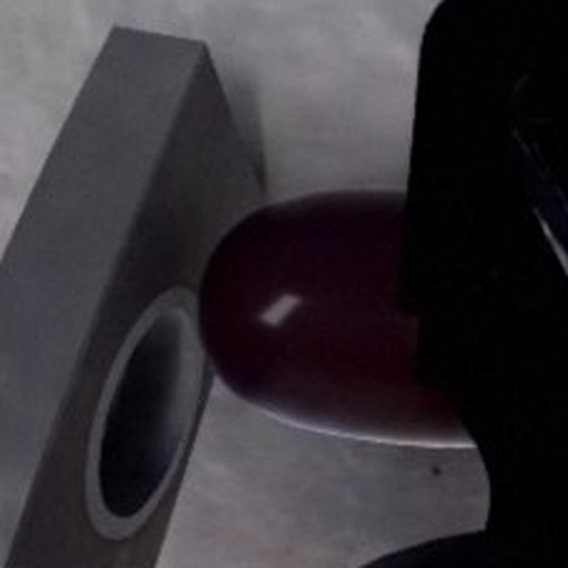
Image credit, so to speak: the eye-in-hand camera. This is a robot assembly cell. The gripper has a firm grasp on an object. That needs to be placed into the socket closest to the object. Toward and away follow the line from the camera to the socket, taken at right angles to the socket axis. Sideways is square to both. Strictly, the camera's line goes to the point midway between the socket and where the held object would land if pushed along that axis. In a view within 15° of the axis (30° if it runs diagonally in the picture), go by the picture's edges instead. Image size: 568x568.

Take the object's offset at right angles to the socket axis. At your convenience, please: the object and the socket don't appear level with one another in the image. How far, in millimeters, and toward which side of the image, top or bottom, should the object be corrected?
Toward the bottom, 24 mm
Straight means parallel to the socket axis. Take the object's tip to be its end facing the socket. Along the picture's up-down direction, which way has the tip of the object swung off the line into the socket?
Downward
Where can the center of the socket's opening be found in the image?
(152, 415)
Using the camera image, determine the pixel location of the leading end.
(204, 294)
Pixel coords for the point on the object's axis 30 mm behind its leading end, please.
(375, 319)
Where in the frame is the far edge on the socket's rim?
(187, 417)
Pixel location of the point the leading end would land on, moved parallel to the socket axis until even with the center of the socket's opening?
(182, 288)
